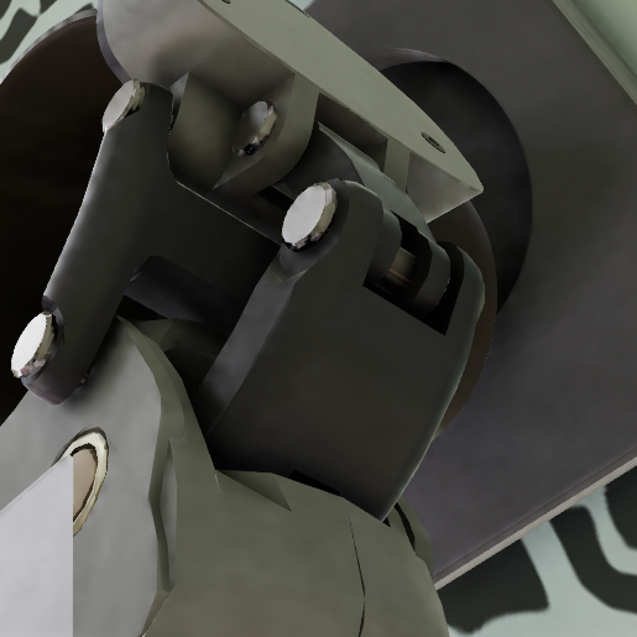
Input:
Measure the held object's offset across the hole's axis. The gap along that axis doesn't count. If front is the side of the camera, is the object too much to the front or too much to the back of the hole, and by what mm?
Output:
Too much to the front, 4 mm.
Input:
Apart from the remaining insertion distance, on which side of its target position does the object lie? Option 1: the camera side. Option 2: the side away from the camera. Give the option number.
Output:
1
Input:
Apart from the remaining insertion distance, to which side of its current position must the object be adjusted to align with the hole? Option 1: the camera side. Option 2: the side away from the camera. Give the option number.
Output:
2
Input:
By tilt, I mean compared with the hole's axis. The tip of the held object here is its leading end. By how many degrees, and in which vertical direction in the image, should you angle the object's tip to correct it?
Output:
11° up
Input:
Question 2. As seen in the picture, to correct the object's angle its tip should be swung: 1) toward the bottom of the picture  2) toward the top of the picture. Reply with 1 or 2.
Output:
2
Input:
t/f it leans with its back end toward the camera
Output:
false
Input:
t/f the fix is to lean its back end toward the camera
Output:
true
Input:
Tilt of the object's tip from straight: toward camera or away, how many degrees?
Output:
Toward, 11°
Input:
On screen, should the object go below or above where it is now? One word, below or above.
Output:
above
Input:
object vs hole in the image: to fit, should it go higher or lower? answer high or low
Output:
high
